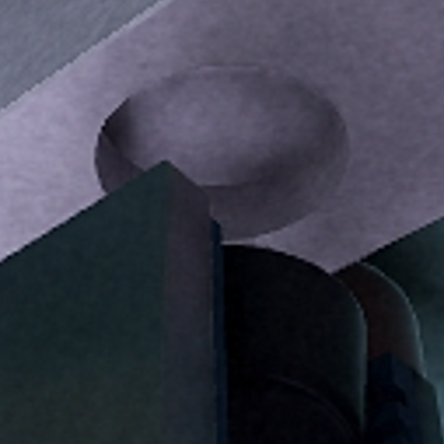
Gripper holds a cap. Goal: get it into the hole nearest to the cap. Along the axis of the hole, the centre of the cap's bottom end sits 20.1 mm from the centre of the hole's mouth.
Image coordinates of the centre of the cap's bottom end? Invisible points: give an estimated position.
(230, 327)
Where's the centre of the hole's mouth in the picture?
(222, 160)
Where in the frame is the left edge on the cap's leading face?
(97, 326)
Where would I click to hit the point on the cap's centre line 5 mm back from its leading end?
(228, 370)
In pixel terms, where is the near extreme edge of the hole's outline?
(216, 65)
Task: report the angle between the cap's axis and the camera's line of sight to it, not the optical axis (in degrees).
54
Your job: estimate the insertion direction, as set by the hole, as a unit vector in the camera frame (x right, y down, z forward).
[-0.03, -0.82, 0.57]
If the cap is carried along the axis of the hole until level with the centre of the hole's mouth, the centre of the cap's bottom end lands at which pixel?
(221, 173)
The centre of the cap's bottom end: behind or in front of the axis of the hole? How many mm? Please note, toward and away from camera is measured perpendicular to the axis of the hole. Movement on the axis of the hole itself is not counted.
2.0 mm behind
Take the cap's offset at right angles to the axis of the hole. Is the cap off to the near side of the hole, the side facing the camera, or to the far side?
far
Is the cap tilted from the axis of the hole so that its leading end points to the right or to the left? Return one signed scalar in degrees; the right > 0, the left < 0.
5
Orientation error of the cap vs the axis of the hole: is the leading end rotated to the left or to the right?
right
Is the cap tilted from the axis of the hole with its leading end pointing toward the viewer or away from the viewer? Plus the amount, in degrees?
1 deg away
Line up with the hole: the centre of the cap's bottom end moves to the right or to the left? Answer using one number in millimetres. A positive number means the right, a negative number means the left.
0.2
